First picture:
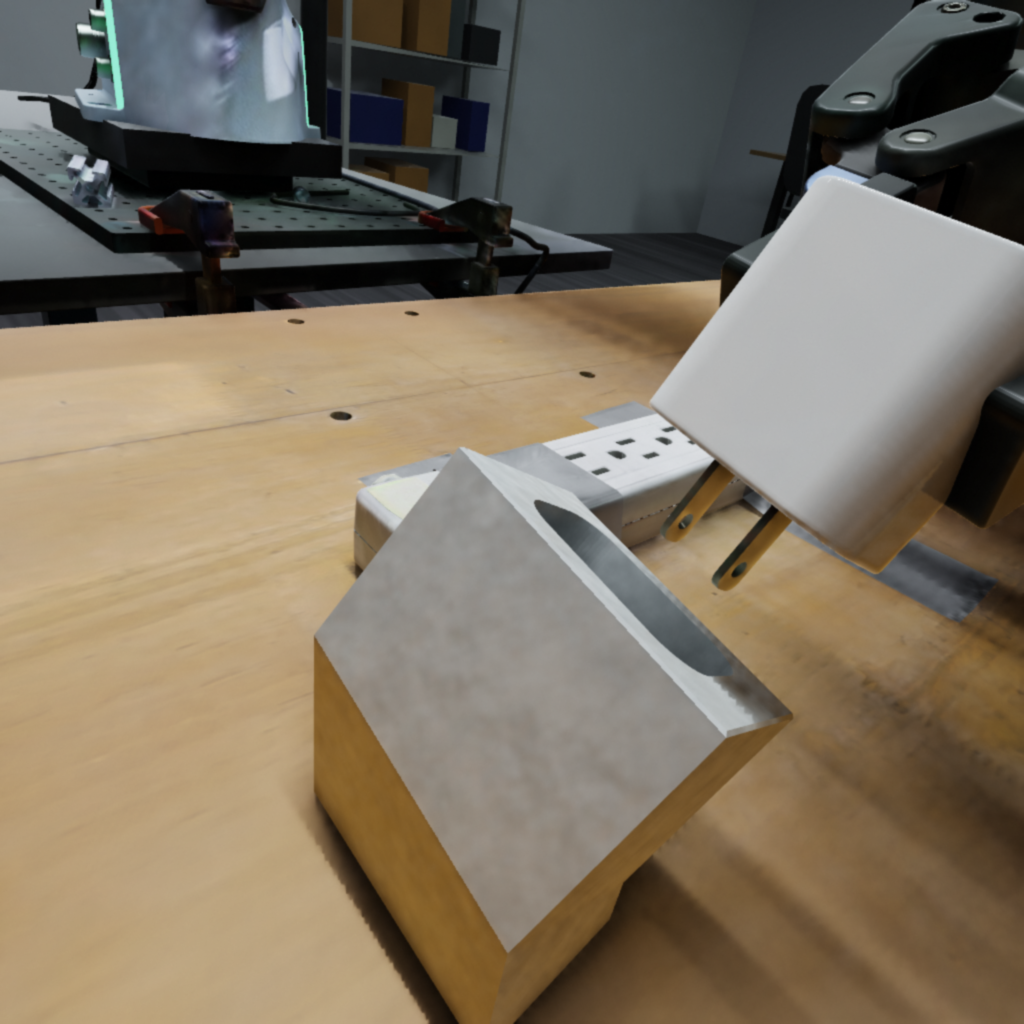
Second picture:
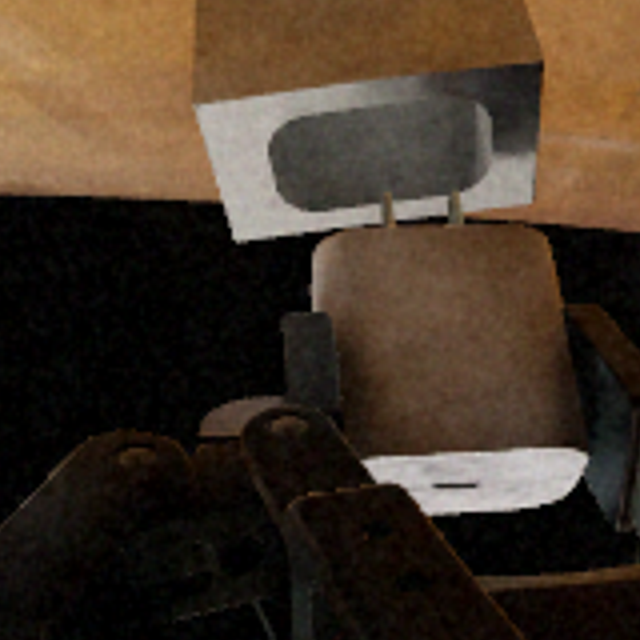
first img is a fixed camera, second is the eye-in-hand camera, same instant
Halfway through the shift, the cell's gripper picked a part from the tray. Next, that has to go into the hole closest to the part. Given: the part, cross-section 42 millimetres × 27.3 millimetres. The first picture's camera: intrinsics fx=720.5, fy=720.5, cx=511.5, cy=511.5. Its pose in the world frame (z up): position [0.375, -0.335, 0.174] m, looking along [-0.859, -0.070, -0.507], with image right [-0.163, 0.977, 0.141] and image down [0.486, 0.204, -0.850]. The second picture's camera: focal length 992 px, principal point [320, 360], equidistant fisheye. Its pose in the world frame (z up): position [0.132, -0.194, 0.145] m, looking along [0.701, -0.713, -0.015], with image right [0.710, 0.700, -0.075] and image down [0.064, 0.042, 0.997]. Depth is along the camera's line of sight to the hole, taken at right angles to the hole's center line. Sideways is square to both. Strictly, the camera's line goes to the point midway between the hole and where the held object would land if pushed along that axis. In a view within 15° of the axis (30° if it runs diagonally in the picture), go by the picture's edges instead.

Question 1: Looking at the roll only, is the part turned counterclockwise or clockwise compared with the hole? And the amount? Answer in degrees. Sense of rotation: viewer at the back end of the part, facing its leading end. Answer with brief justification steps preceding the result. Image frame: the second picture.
Across its leading end, its midline runs from [381, 197] to [456, 196]
Matched to the hole, that would run from [381, 201] to [456, 193]
So it's rolled about 8° clockwise
Final answer: 8° clockwise
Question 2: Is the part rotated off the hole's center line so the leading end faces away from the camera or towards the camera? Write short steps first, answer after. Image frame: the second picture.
Leading end at [419, 197]
50 mm back along its center line: [451, 443]
If it were straight, that would be at [460, 434]
The difference has a component of 8.0 px away from the camera
At about 2.73 px/mm, that's 8.0 / 2.73 = 2.9 mm
Its back end leans asin(2.9 / 50) = 3° that way, so its leading end points towards the camera
Final answer: towards
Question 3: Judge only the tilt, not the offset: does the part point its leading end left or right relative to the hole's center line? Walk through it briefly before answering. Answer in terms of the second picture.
Leading end at [419, 197]
50 mm back along its center line: [451, 443]
If it were straight, that would be at [460, 434]
The difference has a component of 10.1 px left
At about 6.18 px/mm, that's 10.1 / 6.18 = 1.6 mm
Its back end leans asin(1.6 / 50) = 2° that way, so its leading end points right
Final answer: right
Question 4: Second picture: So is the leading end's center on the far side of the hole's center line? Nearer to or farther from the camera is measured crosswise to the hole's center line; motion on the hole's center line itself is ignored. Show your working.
The second picture: leading end at [419, 197], hole at [381, 157]
The first picture: leading end at [692, 562], hole at [631, 583]
Let g be the gap along the axis, d the offset away from the second picture's camera, and s the offset to the right in the second picture
s ≈ 5.7 mm
In the second picture it looks 8.5 mm out along the axis: 0.73 g + 0.68 d - 0.01 s = 8.5
In the first picture it looks 9.2 mm out along the axis: 0.98 g - 0.2 d - 0.06 s = 9.2
Solving: g = 10.1 mm, d = 1.7 mm
Final answer: yes
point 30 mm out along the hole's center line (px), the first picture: [751, 450]
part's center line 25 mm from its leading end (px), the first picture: [793, 440]
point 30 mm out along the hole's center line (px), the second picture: [401, 281]
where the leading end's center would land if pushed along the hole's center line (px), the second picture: [412, 158]
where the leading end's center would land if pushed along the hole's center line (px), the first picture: [651, 606]
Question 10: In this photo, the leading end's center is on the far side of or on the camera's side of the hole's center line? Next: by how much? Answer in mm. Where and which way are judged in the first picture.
3.2 mm to the camera's side
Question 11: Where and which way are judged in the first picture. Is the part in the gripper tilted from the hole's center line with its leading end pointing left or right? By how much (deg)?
3° right
